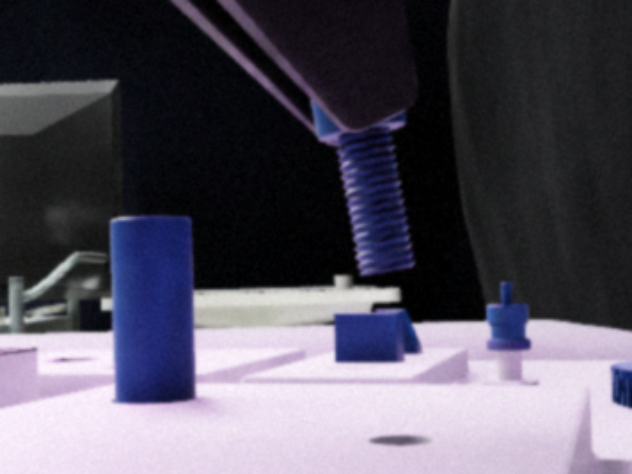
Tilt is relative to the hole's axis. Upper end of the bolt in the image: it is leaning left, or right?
left

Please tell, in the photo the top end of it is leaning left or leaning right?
left

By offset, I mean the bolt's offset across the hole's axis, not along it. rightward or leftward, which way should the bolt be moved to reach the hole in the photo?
rightward

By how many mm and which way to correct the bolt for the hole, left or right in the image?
1.2 mm right

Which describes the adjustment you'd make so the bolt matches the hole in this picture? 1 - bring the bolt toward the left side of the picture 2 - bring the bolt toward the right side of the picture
2

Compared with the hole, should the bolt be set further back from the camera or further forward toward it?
Further forward

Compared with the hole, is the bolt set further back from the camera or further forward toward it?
Further back

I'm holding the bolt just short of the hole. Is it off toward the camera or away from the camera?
It's off away from the camera.
